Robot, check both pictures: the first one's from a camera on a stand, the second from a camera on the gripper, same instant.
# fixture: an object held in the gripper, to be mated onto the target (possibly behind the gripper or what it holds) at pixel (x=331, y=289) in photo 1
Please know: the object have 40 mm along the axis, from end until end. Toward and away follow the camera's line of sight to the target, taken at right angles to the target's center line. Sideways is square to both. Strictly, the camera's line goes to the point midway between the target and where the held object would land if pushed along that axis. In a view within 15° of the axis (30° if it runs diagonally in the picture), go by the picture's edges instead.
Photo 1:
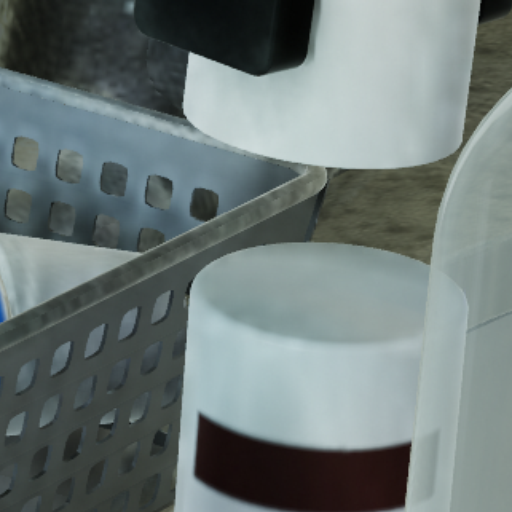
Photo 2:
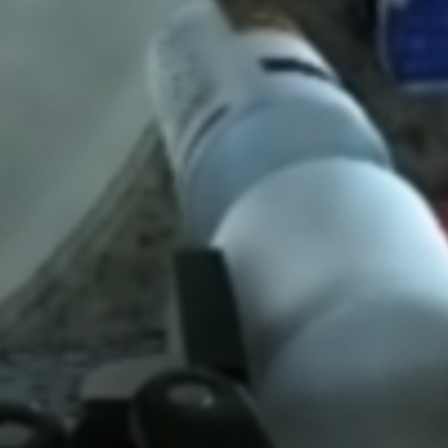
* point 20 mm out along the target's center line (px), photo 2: (314, 248)
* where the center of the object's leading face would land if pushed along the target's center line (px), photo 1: (309, 286)
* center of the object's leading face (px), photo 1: (322, 123)
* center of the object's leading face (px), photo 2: (324, 266)
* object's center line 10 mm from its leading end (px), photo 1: (332, 44)
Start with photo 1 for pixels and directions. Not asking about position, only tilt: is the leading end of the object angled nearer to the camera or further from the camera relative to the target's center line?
nearer
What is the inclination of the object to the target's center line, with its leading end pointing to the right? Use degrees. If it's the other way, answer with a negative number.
-2
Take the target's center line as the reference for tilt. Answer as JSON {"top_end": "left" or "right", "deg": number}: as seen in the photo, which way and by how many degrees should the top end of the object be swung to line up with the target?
{"top_end": "left", "deg": 2}
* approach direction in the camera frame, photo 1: [-0.07, 0.92, 0.38]
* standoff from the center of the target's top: 21.3 mm
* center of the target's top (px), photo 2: (289, 197)
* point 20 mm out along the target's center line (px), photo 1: (344, 136)
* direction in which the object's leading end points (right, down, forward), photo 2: [-0.02, -0.38, 0.93]
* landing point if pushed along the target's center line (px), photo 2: (297, 211)
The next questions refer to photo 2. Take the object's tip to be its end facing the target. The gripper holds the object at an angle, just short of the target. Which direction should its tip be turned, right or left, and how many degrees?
Left, 3 degrees
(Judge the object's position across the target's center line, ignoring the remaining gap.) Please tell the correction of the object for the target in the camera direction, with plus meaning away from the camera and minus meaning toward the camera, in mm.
-2.8 mm
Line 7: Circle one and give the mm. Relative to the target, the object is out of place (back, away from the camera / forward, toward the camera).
Back, away from the camera, 2.8 mm
